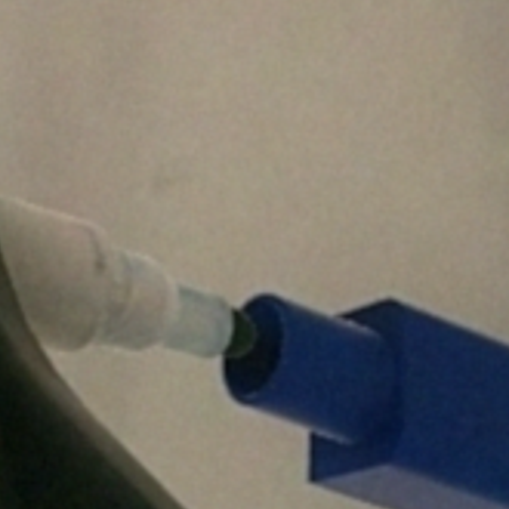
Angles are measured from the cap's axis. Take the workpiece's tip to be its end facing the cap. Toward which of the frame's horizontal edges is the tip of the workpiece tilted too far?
Toward the top edge
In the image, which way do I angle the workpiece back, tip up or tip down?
Tip down
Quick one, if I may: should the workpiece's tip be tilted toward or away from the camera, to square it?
Toward
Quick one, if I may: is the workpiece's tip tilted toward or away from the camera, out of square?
Away
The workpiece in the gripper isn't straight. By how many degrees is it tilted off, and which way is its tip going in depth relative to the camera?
4°, tip away from the camera
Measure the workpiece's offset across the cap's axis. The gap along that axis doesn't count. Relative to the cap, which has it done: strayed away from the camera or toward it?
toward
